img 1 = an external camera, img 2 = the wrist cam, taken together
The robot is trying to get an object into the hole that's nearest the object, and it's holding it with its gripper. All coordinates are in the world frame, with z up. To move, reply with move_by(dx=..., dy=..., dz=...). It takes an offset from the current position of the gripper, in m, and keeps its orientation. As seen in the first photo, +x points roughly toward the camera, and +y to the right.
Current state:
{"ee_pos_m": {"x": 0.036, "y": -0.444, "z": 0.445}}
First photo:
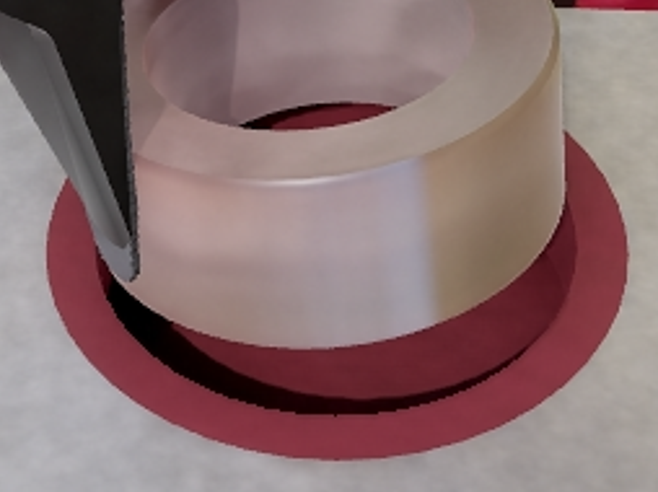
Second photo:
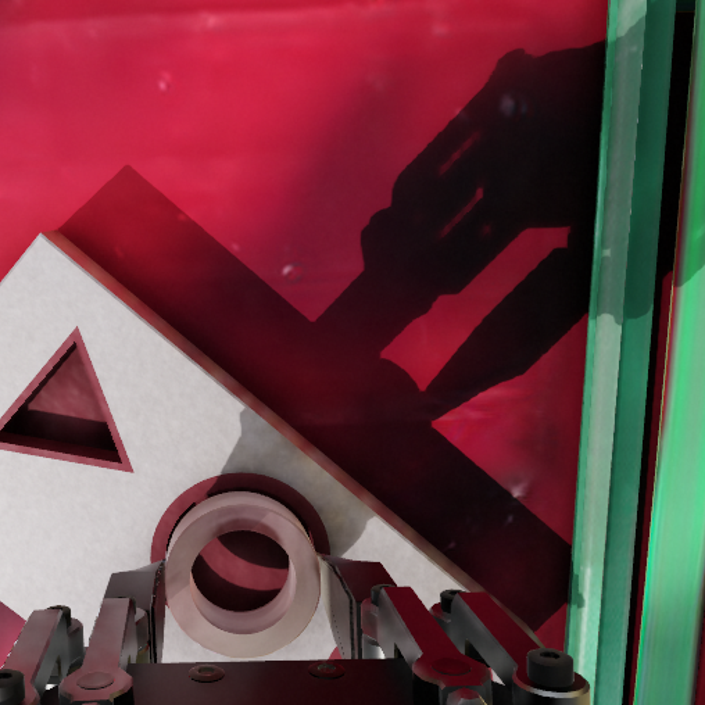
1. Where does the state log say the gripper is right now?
{"x": 0.036, "y": -0.444, "z": 0.445}
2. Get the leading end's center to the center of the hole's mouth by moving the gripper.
move_by(dx=0.000, dy=0.001, dz=-0.004)
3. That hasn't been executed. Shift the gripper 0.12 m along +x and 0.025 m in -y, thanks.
move_by(dx=0.120, dy=-0.025, dz=0.000)
